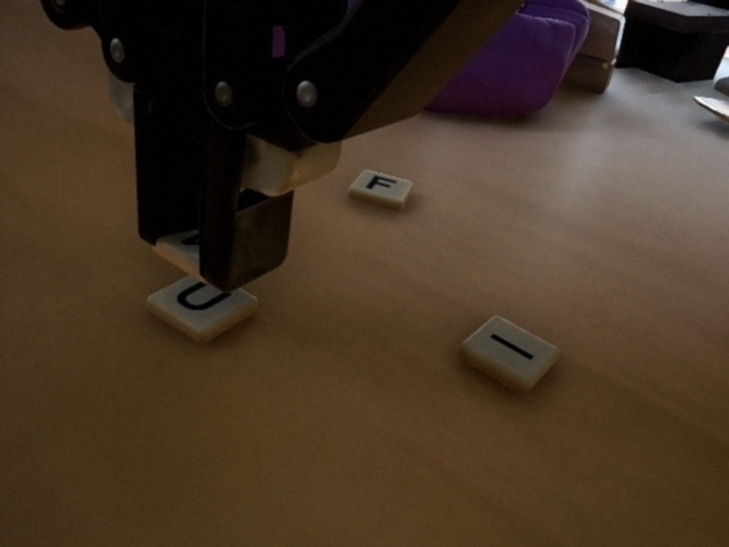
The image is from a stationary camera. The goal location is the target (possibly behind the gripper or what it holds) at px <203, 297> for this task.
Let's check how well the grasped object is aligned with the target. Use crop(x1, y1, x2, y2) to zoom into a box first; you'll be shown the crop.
crop(80, 170, 320, 410)
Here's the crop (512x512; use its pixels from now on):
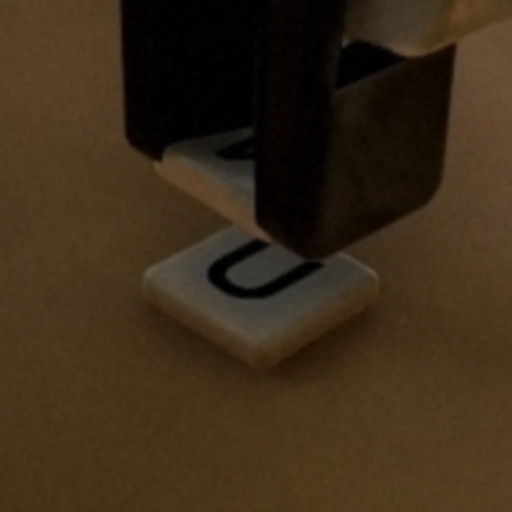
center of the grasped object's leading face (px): (272, 193)
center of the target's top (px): (263, 270)
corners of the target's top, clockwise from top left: (136, 269), (265, 204), (385, 272), (262, 347)
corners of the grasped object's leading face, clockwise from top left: (147, 172), (276, 145), (392, 214), (268, 249)
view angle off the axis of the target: 54 degrees
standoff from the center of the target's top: 8.0 mm
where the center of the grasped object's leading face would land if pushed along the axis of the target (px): (271, 252)
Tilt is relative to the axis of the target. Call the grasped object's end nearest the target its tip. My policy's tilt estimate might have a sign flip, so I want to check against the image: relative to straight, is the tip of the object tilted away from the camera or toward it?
The tip is tilted toward the camera.
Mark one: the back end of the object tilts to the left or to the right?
right
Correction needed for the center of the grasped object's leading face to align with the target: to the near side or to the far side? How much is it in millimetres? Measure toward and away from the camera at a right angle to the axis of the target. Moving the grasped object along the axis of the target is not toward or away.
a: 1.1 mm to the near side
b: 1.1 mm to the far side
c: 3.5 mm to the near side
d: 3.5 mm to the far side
c
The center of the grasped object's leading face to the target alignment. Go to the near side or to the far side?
near side
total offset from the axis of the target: 3.6 mm
